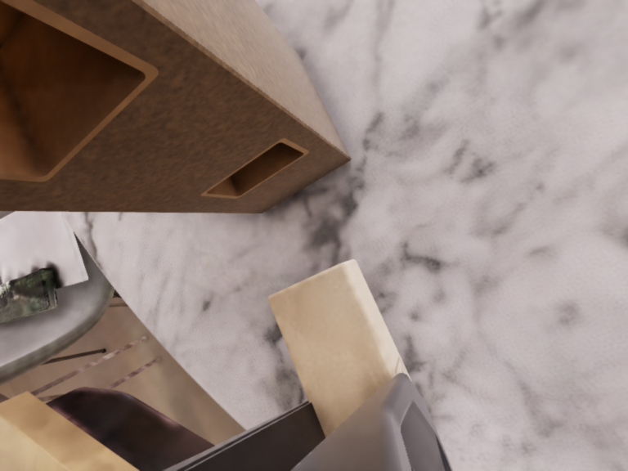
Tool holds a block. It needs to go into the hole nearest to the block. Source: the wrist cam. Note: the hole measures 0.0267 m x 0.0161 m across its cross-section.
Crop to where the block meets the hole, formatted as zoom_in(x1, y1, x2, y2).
zoom_in(100, 80, 470, 450)
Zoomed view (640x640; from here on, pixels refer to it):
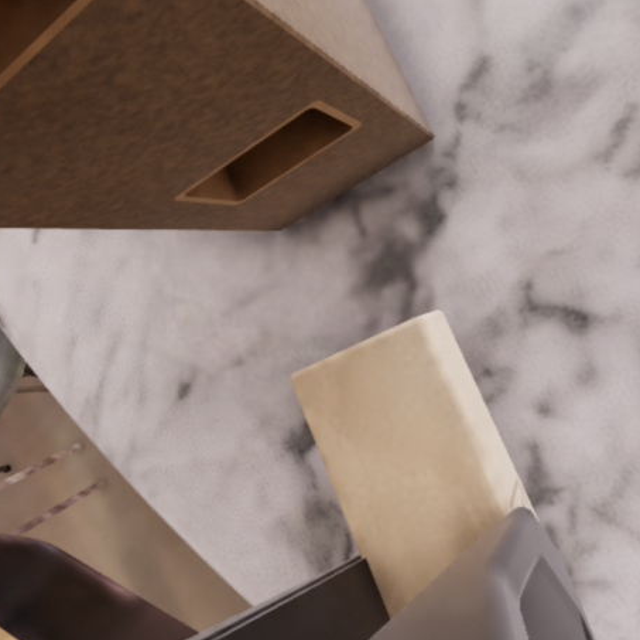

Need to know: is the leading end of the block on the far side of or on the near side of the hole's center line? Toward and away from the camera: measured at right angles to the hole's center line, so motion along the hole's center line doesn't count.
far side

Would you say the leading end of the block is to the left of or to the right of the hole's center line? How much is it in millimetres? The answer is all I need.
right, 2 mm

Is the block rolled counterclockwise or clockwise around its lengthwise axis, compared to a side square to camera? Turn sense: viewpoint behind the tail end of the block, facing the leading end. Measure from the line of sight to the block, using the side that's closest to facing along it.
counterclockwise

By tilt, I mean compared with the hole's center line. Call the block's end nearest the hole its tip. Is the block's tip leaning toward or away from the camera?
It's leaning away from the camera.

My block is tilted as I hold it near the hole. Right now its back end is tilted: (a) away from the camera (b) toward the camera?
b

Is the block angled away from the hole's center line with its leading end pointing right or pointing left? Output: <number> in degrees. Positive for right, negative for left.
+2

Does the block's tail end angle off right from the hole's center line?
no

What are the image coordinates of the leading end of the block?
x=366, y=341

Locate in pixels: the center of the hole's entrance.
x=271, y=160

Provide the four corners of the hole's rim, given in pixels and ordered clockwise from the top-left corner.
x=181, y=195, x=312, y=106, x=354, y=127, x=240, y=201

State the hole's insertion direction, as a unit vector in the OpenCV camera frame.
[-0.43, -0.90, 0.10]

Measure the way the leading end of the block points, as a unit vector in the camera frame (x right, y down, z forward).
[-0.40, -0.90, 0.16]

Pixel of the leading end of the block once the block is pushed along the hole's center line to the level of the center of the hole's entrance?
x=283, y=162
